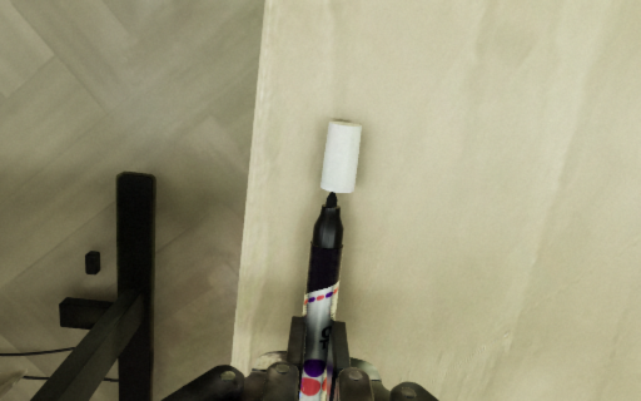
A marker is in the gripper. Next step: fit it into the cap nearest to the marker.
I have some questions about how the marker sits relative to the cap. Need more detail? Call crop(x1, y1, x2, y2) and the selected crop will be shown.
crop(250, 130, 380, 260)
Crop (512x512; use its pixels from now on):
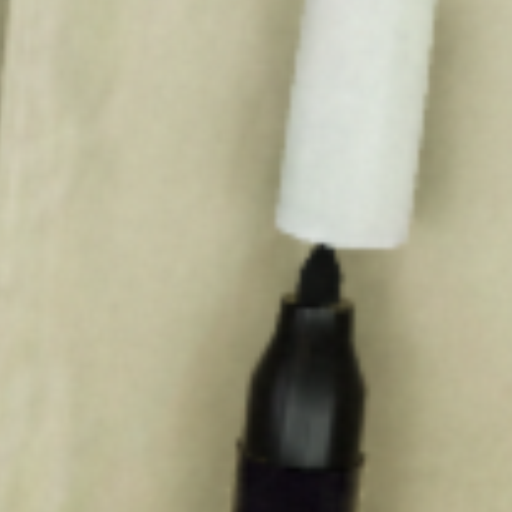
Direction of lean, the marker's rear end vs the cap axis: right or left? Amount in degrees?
Right, 1 degree
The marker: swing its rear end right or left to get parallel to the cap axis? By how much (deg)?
Left, 1 degree
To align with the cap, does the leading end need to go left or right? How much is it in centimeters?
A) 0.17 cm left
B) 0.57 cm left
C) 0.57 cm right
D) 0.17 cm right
D
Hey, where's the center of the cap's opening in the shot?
(341, 229)
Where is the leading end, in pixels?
(324, 243)
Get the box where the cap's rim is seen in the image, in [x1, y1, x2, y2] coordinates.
[277, 212, 405, 248]
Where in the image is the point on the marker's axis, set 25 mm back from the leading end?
(299, 463)
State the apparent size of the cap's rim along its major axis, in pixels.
129 px
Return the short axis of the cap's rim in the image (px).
33 px
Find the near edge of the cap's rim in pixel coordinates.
(339, 246)
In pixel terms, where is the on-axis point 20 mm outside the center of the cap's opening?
(319, 402)
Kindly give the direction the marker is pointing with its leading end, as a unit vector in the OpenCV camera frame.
[0.10, -0.97, -0.22]
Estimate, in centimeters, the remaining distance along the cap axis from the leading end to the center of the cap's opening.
0.14 cm
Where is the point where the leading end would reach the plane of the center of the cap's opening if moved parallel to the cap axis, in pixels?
(325, 231)
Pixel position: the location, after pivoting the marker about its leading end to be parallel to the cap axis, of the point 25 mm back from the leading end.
(297, 458)
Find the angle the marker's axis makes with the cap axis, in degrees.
4 degrees
